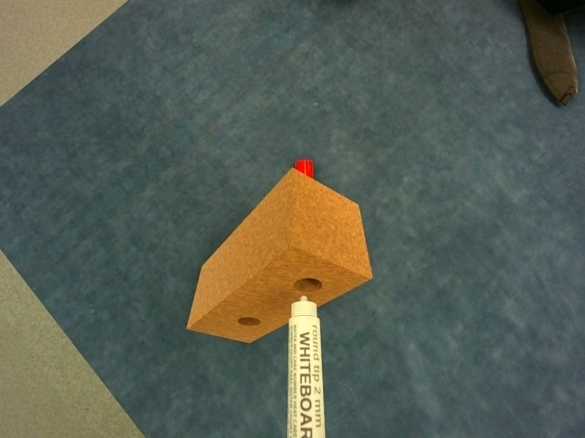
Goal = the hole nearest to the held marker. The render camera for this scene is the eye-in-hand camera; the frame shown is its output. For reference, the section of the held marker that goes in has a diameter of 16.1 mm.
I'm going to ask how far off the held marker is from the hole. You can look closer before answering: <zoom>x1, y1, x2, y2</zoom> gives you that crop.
<zoom>190, 218, 410, 438</zoom>
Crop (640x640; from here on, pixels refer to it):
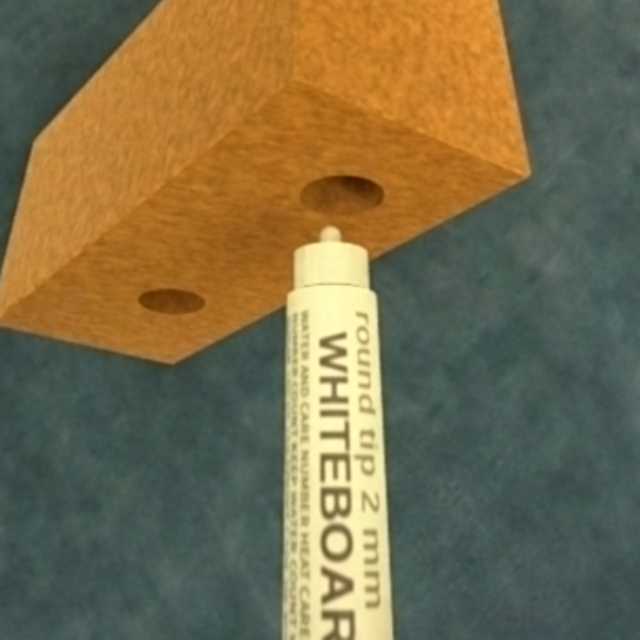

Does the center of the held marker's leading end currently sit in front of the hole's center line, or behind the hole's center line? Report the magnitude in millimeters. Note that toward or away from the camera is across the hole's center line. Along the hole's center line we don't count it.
6.6 mm in front

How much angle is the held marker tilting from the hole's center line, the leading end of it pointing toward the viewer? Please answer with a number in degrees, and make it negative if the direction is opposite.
6.5
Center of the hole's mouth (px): x=342, y=196
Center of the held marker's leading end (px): x=330, y=227
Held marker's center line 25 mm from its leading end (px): x=332, y=368
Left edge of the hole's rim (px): x=299, y=196
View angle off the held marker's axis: 70.9°
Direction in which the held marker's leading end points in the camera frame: [0.00, -0.83, 0.56]
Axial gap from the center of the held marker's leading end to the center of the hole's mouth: 9.9 mm
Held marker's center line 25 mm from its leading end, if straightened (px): x=332, y=363
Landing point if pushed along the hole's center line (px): x=329, y=180
